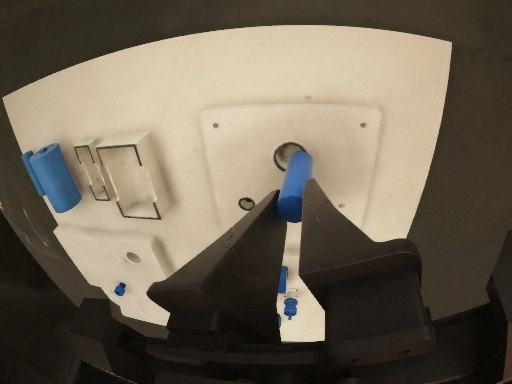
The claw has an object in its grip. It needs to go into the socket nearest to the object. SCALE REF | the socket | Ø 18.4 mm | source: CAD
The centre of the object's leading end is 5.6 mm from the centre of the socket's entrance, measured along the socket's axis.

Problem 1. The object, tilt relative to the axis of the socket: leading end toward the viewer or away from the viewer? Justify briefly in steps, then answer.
If it were straight, the object would be seen about 29° from end-on
It's seen about 26° from end-on
Its rear end leans 29 - 26 = 3° toward the viewer, so its leading end points away from the viewer
Final answer: away
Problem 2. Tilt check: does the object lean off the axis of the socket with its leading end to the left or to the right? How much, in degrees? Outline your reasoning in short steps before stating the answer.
Leading end at (300, 162)
30 mm back along its center line: (297, 187)
If it were straight, that would be at (301, 190)
The difference has a component of 4.8 px to the left
At about 1.92 px/mm, that's 4.8 / 1.92 = 2.5 mm
Its rear end leans asin(2.5 / 30) = 5° that way, so its leading end points to the right
Final answer: right, 5°
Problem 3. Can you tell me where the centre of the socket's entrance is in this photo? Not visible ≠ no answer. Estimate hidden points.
(290, 157)
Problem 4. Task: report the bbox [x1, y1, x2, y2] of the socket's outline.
[276, 144, 305, 170]
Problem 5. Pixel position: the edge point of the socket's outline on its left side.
(276, 157)
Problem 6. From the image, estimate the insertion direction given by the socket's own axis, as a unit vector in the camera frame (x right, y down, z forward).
[0.13, -0.58, 0.81]
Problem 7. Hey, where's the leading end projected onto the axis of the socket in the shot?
(290, 161)
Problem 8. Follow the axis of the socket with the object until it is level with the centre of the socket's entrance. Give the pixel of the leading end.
(300, 158)
